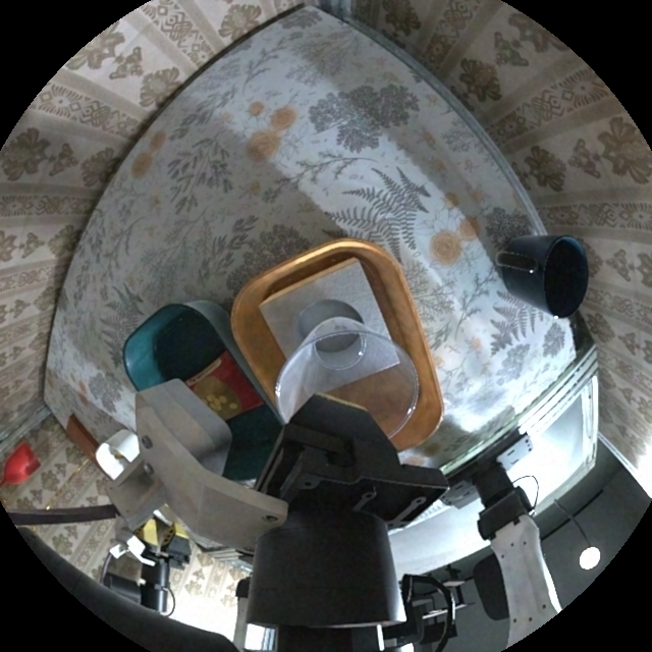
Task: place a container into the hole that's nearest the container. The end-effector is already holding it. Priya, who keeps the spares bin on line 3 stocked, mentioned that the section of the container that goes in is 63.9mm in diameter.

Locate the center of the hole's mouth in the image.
(329, 335)

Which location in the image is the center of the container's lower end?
(338, 344)

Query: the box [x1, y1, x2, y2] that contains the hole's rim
[293, 299, 365, 367]

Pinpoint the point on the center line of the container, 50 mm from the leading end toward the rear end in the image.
(342, 366)

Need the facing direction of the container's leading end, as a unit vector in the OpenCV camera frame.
[-0.01, -0.26, 0.97]

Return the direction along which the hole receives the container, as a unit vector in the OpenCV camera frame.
[0.04, -0.31, 0.95]

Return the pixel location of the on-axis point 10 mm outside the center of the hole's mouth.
(329, 338)

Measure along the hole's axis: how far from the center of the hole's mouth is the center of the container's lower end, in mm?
Unclear at this size: roughly 0 to 19 mm. A closer look would settle it.

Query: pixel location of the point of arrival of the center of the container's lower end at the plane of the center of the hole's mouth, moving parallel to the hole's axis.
(338, 342)

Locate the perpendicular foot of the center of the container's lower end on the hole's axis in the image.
(329, 336)

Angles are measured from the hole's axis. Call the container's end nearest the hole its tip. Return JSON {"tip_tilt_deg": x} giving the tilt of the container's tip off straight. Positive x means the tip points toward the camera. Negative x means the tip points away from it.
{"tip_tilt_deg": -3}

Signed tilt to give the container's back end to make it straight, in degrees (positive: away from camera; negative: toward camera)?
+3°

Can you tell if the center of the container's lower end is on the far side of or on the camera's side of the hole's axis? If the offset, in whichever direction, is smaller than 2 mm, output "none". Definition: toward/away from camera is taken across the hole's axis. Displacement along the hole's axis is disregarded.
Far side

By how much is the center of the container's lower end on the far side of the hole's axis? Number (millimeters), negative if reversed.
7

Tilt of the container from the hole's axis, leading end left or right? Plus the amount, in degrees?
Left, 3°

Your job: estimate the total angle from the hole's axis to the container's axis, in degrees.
4°
